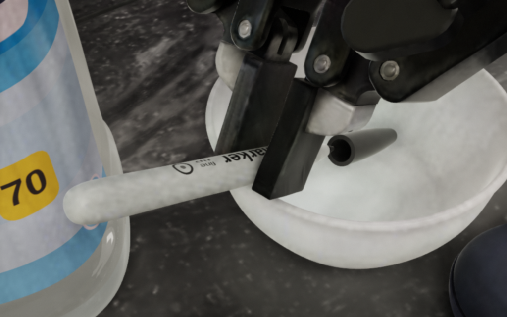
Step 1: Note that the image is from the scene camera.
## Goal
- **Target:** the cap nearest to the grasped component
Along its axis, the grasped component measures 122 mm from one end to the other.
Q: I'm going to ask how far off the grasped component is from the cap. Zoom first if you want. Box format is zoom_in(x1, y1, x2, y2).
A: zoom_in(280, 110, 380, 210)
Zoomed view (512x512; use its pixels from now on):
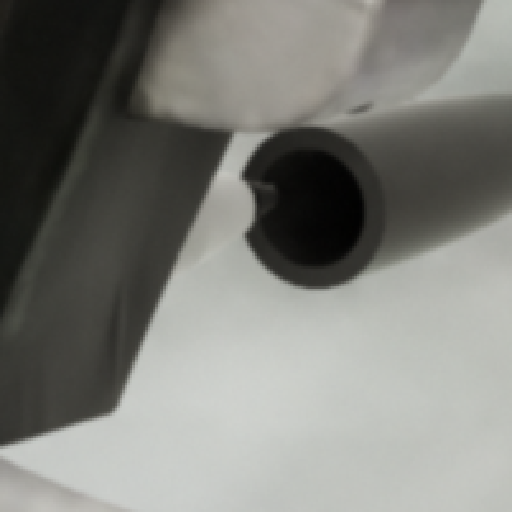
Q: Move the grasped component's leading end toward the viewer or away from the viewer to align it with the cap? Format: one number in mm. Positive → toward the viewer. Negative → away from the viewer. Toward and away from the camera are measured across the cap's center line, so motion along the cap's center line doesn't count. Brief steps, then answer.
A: Leading end at (272, 195), cap at (310, 207)
Gap along the axis ≈ 7.5 mm
Pushed straight in, it lands at (320, 182)
Its miss has a component of 16.9 px toward the viewer
Scale that way ≈ 11.38 px/mm
Offset = 16.9 / 11.38 = 1.5 mm
Answer: -1.5
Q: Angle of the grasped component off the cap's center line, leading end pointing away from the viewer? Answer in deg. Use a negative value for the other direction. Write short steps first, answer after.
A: Leading end at (272, 195)
10 mm back along its center line: (207, 210)
If it were straight, that would be at (205, 214)
The difference has a component of 3.1 px toward the viewer
At about 11.81 px/mm, that's 3.1 / 11.81 = 0.3 mm
Its back end leans asin(0.3 / 10) = 2° that way, so its leading end points away from the viewer
Answer: 2
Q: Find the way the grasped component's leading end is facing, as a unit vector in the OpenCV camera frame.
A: [0.59, -0.12, 0.80]
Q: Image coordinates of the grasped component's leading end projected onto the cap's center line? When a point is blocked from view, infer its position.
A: (263, 222)
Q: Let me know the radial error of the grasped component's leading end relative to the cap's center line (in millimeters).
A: 2.3
